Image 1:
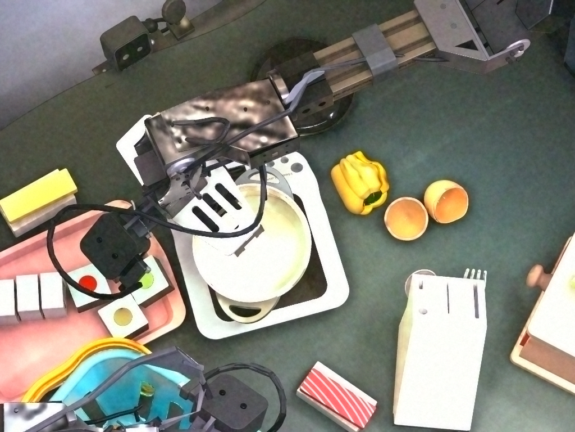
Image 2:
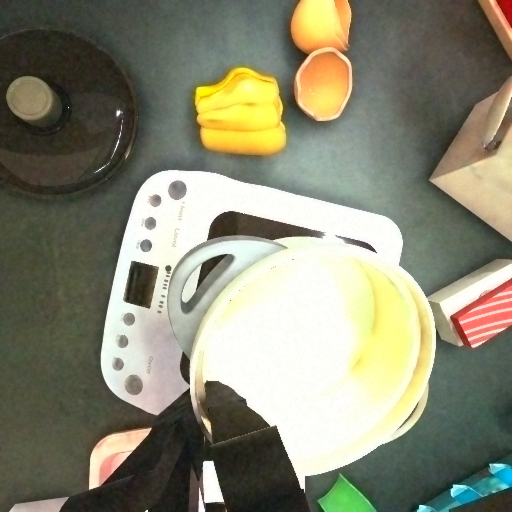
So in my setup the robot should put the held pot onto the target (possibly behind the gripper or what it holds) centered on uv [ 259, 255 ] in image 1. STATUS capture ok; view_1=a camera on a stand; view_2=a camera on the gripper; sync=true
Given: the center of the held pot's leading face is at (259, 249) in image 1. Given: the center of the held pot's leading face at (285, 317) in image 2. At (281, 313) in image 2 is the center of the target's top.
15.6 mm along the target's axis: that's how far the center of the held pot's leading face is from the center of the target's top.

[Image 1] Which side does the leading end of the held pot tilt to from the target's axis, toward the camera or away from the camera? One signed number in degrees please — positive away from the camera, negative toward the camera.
12

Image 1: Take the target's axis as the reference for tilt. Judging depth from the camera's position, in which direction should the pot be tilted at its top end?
Away from the camera's position

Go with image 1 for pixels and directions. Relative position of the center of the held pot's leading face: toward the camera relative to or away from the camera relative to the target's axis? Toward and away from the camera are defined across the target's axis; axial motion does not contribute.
Away

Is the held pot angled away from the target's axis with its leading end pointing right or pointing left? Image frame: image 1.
Right
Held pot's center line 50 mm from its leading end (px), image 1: (251, 243)
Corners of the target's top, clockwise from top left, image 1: (164, 209), (313, 170), (355, 302), (202, 344)
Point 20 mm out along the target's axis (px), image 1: (259, 249)
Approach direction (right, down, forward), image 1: [-0.03, 0.33, 0.94]
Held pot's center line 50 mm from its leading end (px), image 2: (316, 364)
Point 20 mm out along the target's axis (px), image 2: (288, 320)
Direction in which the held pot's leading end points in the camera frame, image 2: [-0.21, -0.26, 0.94]
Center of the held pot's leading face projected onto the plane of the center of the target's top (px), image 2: (280, 312)
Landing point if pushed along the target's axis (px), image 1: (259, 254)
